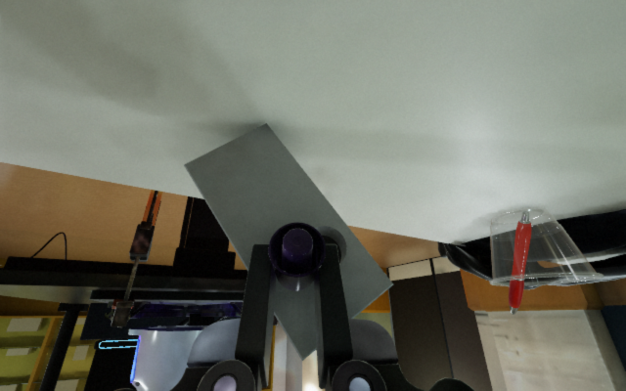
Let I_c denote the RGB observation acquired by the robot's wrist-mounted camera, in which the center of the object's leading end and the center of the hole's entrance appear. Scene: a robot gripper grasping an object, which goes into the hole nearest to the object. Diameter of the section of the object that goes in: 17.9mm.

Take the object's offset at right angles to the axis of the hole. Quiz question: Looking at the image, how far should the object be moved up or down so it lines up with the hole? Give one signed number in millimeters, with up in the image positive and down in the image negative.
+15 mm

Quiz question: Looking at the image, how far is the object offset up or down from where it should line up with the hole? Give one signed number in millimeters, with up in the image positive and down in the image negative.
-15 mm

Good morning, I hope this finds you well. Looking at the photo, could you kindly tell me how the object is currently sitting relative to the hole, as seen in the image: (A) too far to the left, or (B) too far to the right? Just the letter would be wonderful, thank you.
A

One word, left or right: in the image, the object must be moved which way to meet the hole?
right

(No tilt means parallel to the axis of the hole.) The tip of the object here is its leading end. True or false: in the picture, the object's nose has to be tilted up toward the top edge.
True

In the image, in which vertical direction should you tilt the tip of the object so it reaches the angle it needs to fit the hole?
Up

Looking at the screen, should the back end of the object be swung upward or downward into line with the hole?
downward
